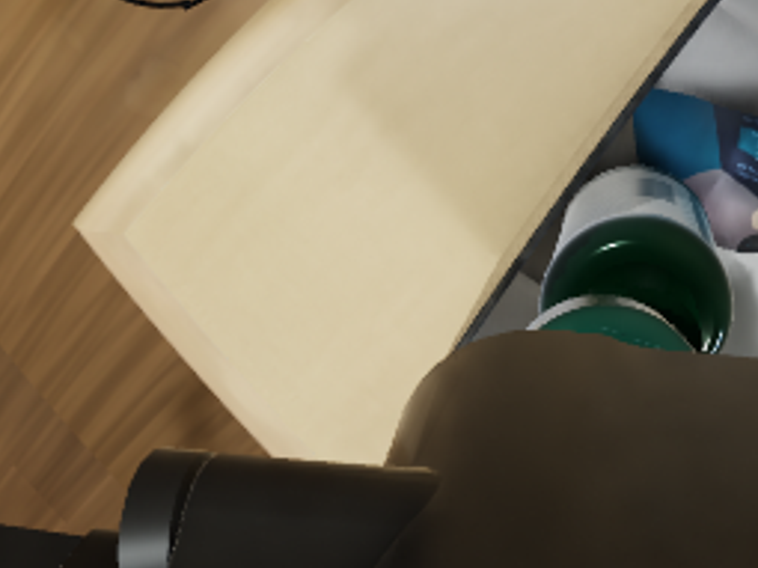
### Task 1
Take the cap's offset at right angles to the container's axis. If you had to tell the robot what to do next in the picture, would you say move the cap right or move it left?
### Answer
I'd say move it right.
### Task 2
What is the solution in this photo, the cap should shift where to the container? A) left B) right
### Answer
B
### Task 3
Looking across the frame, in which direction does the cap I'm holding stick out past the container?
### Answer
To the left.
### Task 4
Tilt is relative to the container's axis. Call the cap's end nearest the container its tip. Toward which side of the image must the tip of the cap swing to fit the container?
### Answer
Right
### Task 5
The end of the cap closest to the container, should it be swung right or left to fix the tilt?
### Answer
It should be swung right.
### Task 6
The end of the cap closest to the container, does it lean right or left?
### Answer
It leans left.
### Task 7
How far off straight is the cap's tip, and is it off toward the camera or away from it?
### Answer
11.6°, away from the camera
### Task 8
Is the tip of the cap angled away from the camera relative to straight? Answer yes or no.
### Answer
yes
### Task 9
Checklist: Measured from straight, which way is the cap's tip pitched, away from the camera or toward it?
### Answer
The tip is pitched 11.6° away from the camera.
